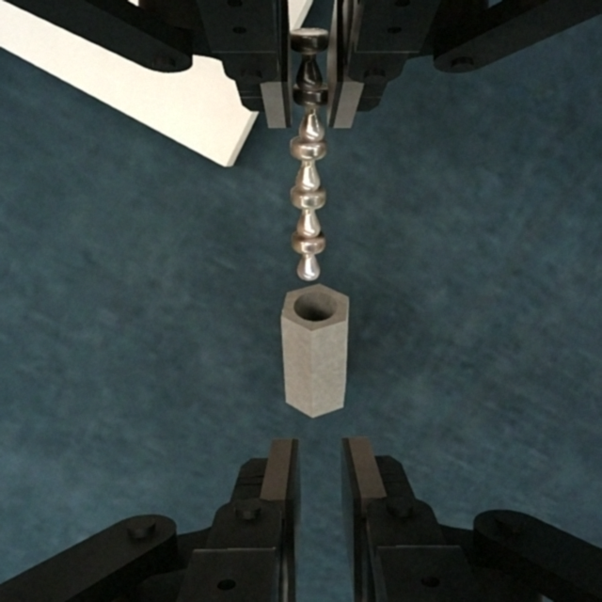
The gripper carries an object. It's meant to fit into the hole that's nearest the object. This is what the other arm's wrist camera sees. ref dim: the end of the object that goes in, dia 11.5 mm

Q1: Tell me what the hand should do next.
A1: Swing the object's tail end 8 deg nearer to the camera, pivoting on its leading end. Move the object 2.2 mm to the right and 4.9 mm nearer to the camera. Then slide it straight in.
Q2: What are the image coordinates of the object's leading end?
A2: (308, 277)
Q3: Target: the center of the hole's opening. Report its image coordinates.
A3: (315, 306)
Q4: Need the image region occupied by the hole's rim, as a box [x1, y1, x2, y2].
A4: [293, 292, 337, 321]
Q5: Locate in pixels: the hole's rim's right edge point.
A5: (337, 305)
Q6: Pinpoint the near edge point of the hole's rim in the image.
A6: (315, 321)
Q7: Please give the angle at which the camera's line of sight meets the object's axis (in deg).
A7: 60 deg
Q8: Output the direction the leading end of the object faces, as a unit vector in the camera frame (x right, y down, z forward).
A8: [0.00, 0.84, 0.54]
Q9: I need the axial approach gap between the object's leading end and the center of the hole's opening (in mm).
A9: 9.3 mm
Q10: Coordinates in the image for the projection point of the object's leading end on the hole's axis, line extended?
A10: (315, 285)
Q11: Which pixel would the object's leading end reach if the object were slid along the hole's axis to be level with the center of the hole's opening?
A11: (308, 297)
